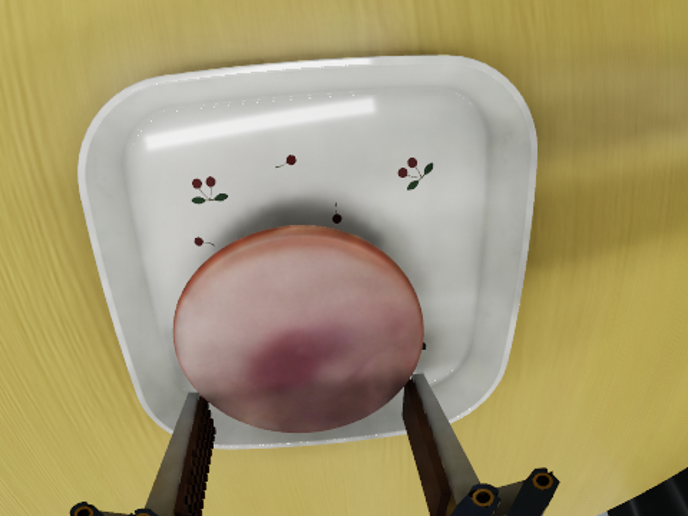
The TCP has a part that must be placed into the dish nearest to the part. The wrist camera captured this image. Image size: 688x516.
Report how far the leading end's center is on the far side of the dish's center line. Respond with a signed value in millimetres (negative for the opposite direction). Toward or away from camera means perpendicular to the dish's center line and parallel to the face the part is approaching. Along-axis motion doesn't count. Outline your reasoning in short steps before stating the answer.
Leading end at [300, 342], dish at [322, 295]
Gap along the axis ≈ 5.3 mm
Pushed straight in, it lands at [299, 333]
Its miss has a component of 34.4 px away from the camera
Scale that way ≈ 2.43 px/mm
Offset = 34.4 / 2.43 = 14.2 mm
=> 14.2
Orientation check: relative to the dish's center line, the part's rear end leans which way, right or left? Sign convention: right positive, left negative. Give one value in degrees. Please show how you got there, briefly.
Leading end at [300, 342]
10 mm back along its center line: [301, 360]
If it were straight, that would be at [301, 360]
The difference has a component of 0.5 px left
At about 3.12 px/mm, that's 0.5 / 3.12 = 0.2 mm
Its rear end leans asin(0.2 / 10) = 1° that way, so its leading end points right
=> -1
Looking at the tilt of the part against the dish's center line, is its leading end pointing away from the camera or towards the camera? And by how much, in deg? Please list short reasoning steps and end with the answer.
If it were straight, the part would be seen about 36° from end-on
It's seen about 36° from end-on
Its rear end leans 36 - 36 = 0°
=> 0 degrees
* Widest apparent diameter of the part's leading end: 248 px
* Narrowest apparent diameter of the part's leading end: 202 px
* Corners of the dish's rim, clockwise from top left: [69, 99], [533, 65], [489, 414], [160, 445]
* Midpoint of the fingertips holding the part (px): [306, 388]
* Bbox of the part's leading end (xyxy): [174, 224, 422, 426]
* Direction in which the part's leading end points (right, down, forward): [0.00, -0.32, 0.95]
